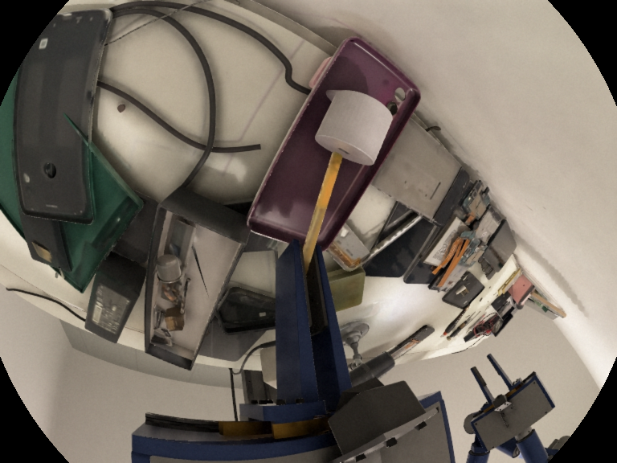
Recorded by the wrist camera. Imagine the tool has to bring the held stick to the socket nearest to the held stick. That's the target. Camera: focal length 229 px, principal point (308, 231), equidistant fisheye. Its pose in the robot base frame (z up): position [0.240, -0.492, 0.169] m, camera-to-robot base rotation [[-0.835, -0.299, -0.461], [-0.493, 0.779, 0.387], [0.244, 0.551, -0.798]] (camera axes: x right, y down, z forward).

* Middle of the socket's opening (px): (344, 151)
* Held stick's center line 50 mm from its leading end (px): (313, 232)
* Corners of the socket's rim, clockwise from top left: (337, 148), (340, 148), (350, 154), (347, 153)
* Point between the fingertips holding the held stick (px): (297, 255)
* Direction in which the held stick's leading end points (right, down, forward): [0.30, -0.95, -0.03]
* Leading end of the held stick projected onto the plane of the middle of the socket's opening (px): (338, 151)
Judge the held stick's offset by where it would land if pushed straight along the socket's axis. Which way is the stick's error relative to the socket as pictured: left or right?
Left
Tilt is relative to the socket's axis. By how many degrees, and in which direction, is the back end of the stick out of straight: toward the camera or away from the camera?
7°, toward the camera
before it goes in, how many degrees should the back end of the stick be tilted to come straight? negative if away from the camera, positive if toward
-7°
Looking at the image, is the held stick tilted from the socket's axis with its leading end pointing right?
No
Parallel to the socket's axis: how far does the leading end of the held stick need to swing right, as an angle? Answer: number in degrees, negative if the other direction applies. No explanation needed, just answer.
7
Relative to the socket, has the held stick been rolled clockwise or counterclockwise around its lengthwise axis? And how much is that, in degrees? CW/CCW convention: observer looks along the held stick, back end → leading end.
Hard to tell from this view: somewhere between 9° counterclockwise and 52° counterclockwise. I'd look again from closer, or from another side.
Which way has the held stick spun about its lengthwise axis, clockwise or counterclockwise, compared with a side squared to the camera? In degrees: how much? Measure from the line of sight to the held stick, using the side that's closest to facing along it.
Unclear from this view: probably between 39° clockwise and 4° counterclockwise. A closer look or another angle would help.
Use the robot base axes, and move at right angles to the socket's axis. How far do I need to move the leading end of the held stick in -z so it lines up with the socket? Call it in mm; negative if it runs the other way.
-6.1
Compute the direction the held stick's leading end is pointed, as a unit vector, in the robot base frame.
[0.05, -0.90, -0.43]
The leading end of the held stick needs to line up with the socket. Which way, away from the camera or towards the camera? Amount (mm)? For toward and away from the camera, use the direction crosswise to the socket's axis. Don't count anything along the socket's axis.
Can't tell exactly from this view: somewhere between 13.0 mm towards and 1.0 mm towards. I'd look again from closer, or from another side.
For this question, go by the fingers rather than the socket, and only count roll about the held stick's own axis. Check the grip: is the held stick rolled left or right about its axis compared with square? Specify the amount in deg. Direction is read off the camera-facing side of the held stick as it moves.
Can't tell exactly from this view: probably between 45° left and 2° left. A closer look or another angle would help.
